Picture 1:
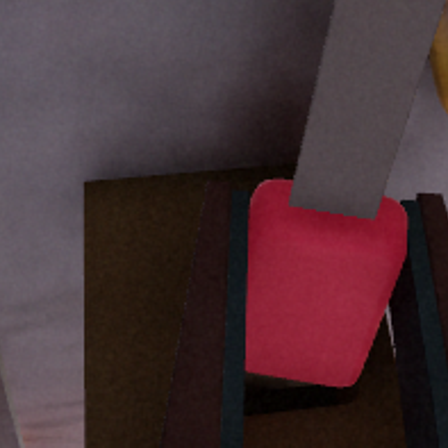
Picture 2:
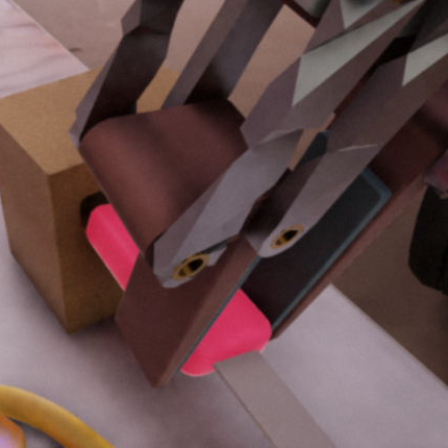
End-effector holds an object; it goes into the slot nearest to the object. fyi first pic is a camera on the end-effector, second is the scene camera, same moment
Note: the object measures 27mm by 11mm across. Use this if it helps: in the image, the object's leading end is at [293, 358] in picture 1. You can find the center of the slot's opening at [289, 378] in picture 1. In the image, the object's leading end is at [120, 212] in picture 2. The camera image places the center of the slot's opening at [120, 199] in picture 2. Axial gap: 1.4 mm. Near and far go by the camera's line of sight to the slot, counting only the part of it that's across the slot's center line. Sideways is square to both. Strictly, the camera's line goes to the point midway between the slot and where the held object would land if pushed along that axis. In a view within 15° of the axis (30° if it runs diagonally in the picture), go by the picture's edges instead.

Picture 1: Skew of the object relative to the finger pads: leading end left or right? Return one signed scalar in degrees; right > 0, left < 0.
-1

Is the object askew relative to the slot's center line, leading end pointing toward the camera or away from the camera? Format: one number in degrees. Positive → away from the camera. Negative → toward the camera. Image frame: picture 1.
-7

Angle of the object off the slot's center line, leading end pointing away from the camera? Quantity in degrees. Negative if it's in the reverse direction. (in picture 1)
-7

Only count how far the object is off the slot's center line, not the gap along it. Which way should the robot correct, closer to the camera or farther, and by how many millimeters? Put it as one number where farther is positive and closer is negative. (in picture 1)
-4 mm

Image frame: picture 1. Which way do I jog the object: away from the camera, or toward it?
toward

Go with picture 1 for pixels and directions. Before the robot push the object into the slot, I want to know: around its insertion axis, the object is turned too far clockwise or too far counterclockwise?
Too far clockwise

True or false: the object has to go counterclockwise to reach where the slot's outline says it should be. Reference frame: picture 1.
True.
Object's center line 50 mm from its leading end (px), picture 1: [325, 234]
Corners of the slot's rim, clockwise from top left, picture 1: [218, 355], [350, 341], [362, 402], [224, 418]
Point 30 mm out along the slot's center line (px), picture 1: [302, 330]
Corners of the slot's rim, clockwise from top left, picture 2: [79, 199], [159, 168], [158, 199], [82, 231]
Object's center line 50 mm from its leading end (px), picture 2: [215, 333]
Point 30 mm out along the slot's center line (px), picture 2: [178, 254]
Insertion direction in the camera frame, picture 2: [-0.47, -0.50, 0.72]
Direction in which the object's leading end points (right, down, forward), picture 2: [-0.44, -0.60, 0.67]
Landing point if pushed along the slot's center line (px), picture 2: [117, 210]
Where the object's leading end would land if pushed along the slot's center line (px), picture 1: [293, 360]
